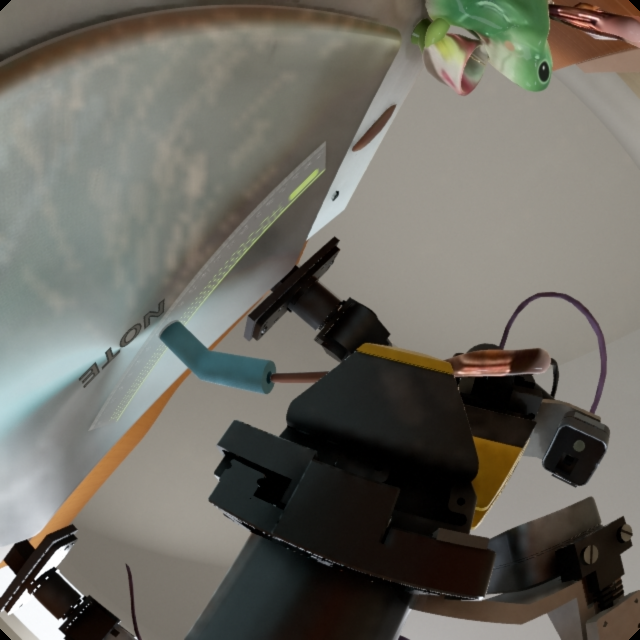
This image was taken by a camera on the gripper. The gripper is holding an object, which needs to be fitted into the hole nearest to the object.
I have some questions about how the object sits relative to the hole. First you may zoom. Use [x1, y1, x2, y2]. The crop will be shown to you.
[230, 330, 330, 430]
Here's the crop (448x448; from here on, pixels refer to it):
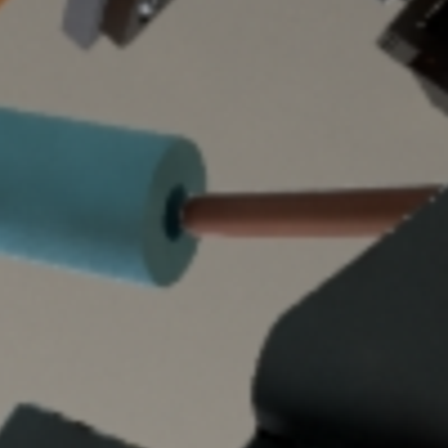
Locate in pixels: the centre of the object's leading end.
(179, 214)
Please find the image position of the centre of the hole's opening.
(176, 213)
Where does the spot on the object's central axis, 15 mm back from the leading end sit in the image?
(320, 215)
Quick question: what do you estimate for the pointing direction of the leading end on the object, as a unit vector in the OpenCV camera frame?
[-1.00, 0.02, 0.05]
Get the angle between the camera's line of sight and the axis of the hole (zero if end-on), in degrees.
66°
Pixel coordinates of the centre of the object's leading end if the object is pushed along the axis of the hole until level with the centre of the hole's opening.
(168, 213)
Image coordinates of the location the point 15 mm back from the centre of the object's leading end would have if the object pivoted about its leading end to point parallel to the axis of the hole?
(313, 237)
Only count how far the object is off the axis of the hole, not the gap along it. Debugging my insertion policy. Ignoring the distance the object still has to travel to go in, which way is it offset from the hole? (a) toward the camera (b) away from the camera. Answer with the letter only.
a
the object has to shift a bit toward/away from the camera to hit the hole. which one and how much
away, 1.9 mm
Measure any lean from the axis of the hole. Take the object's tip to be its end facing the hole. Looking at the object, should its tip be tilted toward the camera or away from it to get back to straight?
away
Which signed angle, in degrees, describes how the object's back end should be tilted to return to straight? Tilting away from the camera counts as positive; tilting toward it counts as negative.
-11°
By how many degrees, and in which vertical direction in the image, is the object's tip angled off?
9° down
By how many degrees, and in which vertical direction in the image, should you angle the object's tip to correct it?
9° up
